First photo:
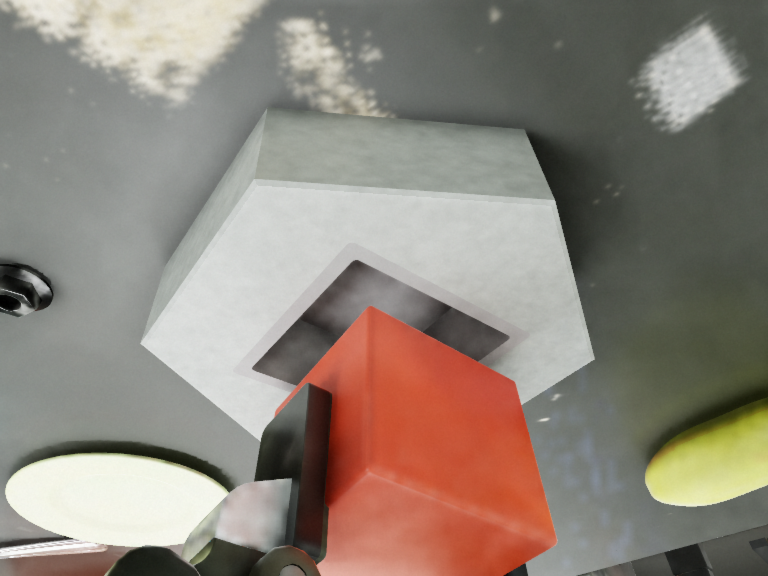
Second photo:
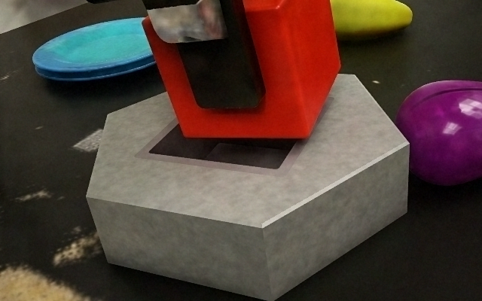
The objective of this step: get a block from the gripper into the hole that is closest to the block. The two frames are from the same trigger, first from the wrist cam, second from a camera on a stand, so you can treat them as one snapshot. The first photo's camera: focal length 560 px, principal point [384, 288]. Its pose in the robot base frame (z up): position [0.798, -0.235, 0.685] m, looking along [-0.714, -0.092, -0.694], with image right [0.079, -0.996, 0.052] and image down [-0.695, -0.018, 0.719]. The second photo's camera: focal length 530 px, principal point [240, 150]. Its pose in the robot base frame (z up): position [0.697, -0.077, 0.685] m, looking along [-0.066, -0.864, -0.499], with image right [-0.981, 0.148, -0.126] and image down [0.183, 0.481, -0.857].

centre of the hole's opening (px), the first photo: [379, 353]
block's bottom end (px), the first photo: [393, 395]
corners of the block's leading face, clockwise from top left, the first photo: [369, 302], [516, 380], [411, 466], [274, 409]
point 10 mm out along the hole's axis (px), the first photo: [381, 385]
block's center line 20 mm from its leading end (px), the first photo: [395, 459]
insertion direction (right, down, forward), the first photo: [-0.05, -0.72, 0.69]
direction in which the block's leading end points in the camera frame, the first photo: [-0.01, -0.62, 0.79]
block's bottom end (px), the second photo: [265, 101]
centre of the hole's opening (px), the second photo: [239, 125]
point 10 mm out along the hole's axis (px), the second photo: [235, 100]
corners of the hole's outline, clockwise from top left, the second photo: [147, 152], [210, 93], [323, 100], [278, 169]
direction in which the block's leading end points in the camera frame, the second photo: [0.25, 0.80, 0.54]
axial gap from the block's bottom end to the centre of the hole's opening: 5.4 mm
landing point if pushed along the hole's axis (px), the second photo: [266, 115]
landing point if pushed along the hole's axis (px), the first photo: [391, 378]

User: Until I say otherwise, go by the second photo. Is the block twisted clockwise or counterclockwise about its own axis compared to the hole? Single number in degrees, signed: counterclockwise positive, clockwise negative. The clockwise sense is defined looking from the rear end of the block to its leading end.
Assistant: 1

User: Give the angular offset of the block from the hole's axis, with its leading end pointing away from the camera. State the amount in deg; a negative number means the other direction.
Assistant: 4

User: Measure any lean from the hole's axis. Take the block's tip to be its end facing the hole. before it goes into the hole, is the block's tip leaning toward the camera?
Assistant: no

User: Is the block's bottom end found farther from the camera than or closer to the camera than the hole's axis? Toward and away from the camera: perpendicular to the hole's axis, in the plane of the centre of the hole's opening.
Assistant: farther

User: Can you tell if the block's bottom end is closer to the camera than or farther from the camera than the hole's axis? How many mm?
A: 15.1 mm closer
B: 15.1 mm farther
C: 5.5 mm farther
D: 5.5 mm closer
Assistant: C

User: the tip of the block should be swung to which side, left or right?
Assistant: left

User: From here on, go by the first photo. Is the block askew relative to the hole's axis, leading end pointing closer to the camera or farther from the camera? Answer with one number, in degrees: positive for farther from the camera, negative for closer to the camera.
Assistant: 8

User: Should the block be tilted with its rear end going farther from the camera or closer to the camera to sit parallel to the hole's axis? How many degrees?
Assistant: 8° farther
